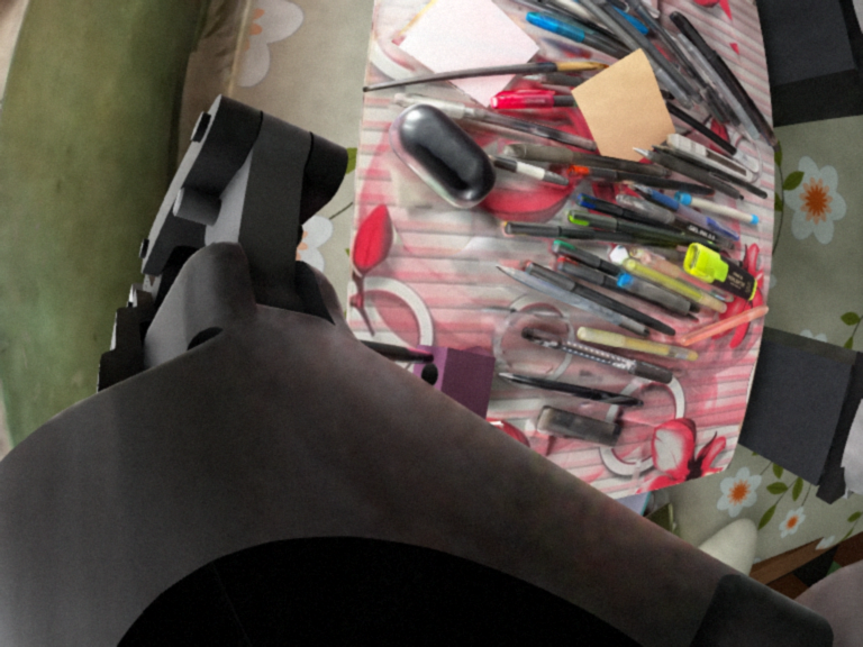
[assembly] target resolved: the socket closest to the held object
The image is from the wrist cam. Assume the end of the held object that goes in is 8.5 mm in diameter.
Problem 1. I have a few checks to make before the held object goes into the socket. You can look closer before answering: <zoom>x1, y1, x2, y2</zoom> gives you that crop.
<zoom>360, 290, 480, 410</zoom>
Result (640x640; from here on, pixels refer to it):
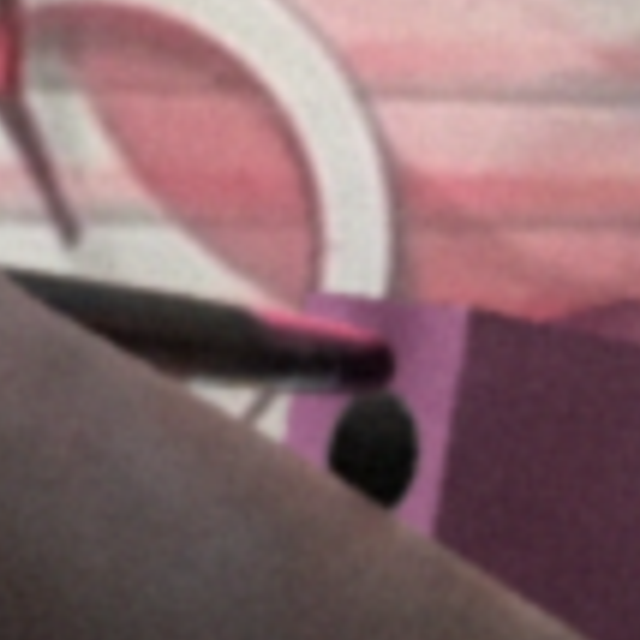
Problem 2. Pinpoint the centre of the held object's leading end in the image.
[377, 365]
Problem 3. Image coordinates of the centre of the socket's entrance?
[372, 455]
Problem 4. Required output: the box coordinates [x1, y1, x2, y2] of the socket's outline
[329, 393, 416, 516]
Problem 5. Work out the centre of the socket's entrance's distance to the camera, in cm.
24.4 cm
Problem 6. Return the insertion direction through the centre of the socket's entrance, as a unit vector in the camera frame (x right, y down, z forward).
[0.71, 0.19, 0.68]
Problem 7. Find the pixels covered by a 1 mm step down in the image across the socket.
9.3
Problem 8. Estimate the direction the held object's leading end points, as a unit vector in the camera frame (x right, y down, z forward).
[0.67, 0.15, 0.73]
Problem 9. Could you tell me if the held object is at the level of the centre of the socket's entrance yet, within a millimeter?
Yes
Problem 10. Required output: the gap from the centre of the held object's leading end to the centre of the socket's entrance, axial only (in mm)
1 mm
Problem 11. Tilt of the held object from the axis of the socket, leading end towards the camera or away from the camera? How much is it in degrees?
Away, 4°
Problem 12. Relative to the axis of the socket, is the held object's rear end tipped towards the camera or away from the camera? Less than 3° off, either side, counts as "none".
Towards
